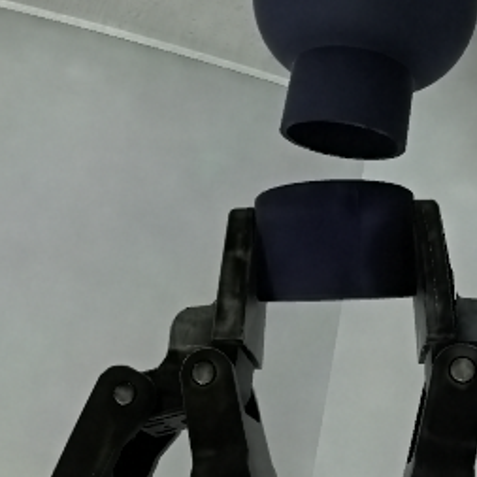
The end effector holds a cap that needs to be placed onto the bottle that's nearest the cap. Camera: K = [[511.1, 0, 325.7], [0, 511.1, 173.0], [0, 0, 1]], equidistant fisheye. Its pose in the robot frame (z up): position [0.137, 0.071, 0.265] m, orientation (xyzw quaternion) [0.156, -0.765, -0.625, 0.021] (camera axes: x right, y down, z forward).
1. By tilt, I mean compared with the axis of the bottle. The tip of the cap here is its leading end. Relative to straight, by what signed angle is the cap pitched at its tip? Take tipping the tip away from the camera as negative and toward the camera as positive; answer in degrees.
-2°
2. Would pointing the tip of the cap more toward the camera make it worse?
No
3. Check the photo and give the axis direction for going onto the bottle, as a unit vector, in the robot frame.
[0.00, 0.00, -1.00]
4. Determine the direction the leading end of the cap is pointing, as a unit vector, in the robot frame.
[0.17, 0.09, -0.98]
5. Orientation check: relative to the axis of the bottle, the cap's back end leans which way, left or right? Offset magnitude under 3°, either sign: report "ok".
right
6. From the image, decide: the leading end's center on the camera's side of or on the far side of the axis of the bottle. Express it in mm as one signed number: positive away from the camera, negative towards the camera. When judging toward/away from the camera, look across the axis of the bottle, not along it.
-5.4
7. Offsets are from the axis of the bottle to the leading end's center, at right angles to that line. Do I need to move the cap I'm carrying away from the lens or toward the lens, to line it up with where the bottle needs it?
I need to move it away from the lens.
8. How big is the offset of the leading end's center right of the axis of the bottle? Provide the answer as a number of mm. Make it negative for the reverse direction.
0.3
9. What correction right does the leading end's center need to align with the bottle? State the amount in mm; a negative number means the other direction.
-0.3
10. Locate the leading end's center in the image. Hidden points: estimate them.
(334, 197)
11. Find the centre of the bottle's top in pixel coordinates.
(342, 141)
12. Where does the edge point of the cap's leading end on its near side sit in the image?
(336, 178)
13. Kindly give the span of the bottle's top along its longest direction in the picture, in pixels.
128 px
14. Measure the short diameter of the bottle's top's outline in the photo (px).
36 px
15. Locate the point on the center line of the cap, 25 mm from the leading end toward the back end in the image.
(337, 291)
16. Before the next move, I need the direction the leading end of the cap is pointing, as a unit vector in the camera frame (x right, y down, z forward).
[-0.03, -0.97, 0.26]
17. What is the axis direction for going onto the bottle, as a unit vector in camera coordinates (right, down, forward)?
[0.16, -0.96, 0.22]
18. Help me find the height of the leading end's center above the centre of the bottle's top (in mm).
17.4 mm
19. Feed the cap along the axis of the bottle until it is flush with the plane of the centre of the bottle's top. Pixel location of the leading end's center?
(344, 136)
